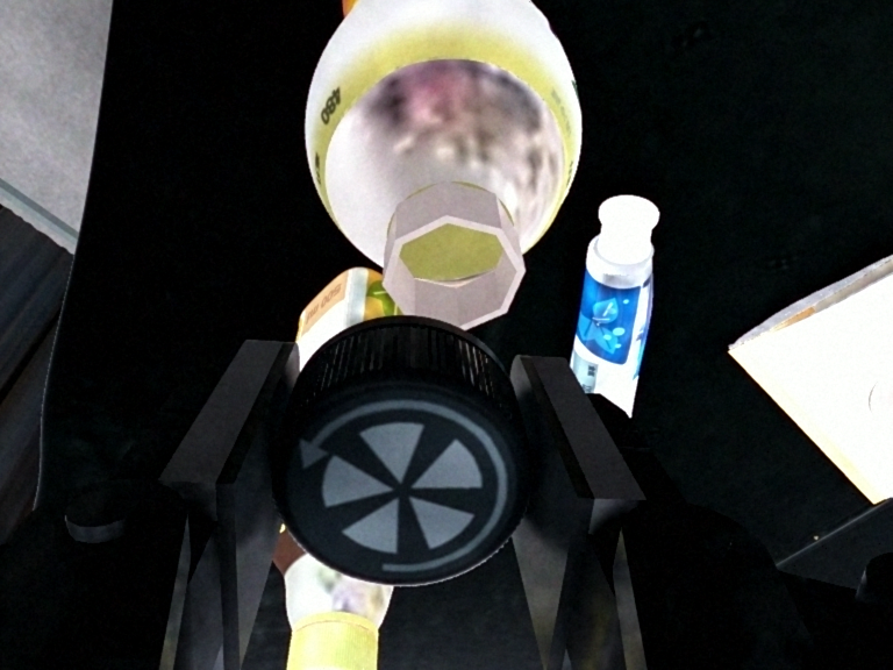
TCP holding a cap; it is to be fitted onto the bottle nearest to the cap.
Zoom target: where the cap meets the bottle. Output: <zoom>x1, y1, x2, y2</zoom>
<zoom>150, 130, 680, 660</zoom>
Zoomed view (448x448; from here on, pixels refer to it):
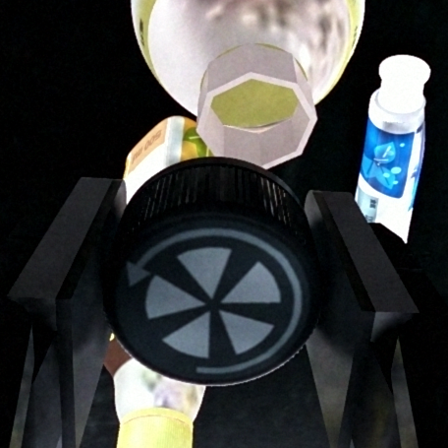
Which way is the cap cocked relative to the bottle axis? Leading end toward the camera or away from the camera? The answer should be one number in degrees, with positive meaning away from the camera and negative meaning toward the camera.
16
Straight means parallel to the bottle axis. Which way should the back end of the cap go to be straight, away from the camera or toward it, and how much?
Away from the camera, 16 degrees.
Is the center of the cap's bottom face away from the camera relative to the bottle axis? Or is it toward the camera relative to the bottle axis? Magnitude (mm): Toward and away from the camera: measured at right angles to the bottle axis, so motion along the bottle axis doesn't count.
1.0 mm toward
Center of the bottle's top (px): [256, 125]
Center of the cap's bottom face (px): [215, 244]
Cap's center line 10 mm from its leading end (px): [214, 279]
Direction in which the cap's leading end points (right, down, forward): [-0.04, -0.41, 0.91]
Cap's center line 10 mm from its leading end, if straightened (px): [213, 293]
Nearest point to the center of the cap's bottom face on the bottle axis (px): [264, 247]
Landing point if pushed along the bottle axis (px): [218, 121]
